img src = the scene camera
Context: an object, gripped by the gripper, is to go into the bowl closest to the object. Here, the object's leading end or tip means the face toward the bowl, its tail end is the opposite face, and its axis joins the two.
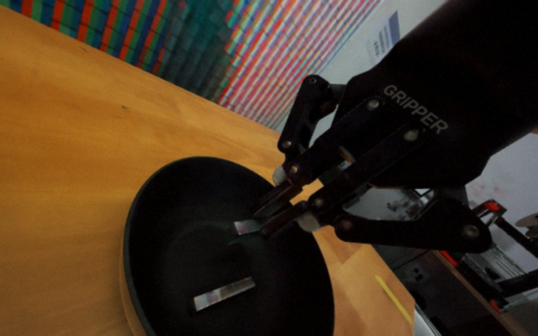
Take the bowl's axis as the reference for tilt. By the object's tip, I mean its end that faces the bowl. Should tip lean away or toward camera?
toward

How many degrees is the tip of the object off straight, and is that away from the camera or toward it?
4°, away from the camera
